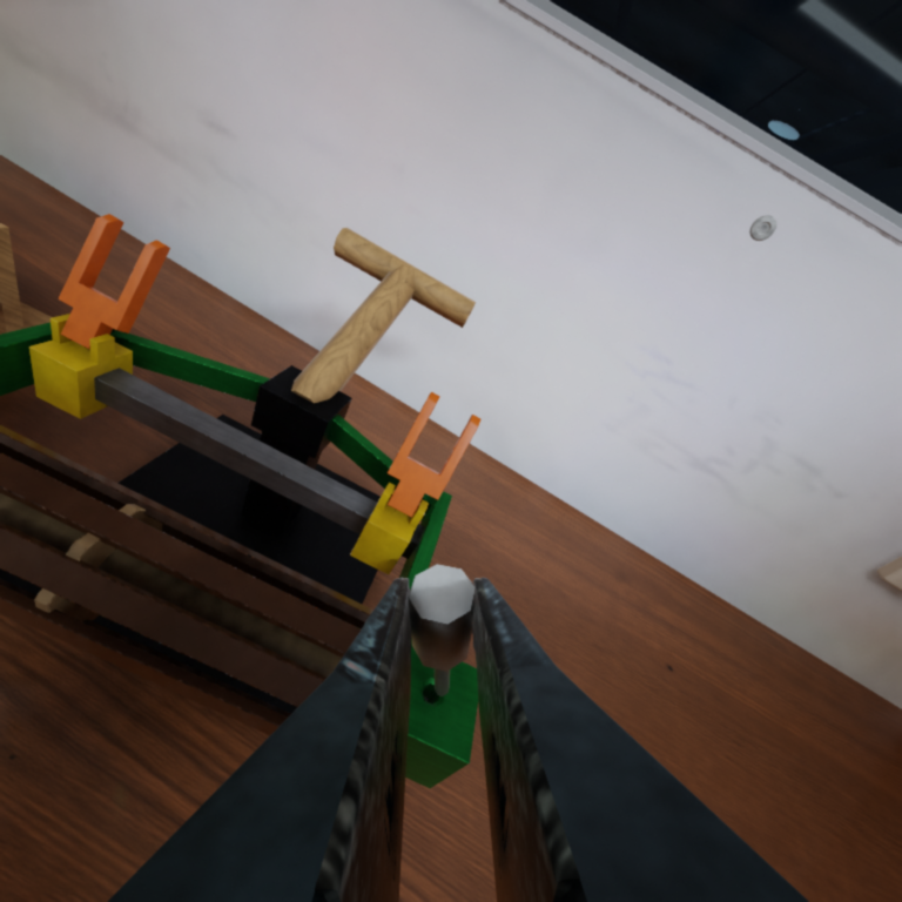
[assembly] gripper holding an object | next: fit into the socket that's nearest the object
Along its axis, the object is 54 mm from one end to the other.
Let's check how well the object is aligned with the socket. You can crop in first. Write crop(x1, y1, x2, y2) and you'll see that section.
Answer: crop(400, 630, 530, 760)
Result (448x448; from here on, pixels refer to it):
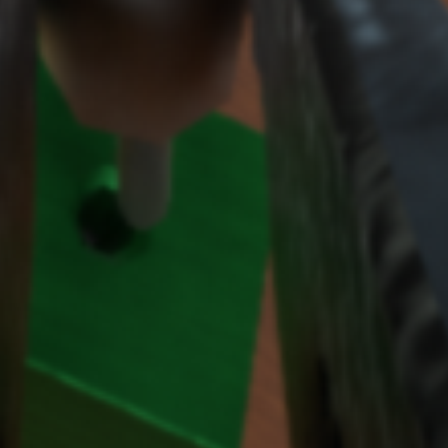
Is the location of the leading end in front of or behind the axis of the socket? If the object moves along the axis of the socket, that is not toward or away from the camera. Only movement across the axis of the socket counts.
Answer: In front
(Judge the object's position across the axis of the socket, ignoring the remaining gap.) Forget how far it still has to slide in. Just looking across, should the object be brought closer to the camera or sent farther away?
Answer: farther away
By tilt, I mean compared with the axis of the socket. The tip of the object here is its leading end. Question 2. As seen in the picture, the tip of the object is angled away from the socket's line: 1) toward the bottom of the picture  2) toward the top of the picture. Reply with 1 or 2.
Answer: 1
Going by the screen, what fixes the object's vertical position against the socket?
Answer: Bring it higher
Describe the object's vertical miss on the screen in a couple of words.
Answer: Too far down
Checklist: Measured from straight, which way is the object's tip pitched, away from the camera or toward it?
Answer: The tip is pitched 19° away from the camera.
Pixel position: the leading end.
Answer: (144,220)
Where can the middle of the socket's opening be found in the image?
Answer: (112,214)
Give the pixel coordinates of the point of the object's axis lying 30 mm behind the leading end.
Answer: (144,53)
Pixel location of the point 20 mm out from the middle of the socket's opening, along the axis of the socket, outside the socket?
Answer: (211,121)
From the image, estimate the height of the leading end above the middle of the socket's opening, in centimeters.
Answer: 0.66 cm
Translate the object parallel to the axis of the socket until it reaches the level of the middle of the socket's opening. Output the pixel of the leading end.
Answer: (112,248)
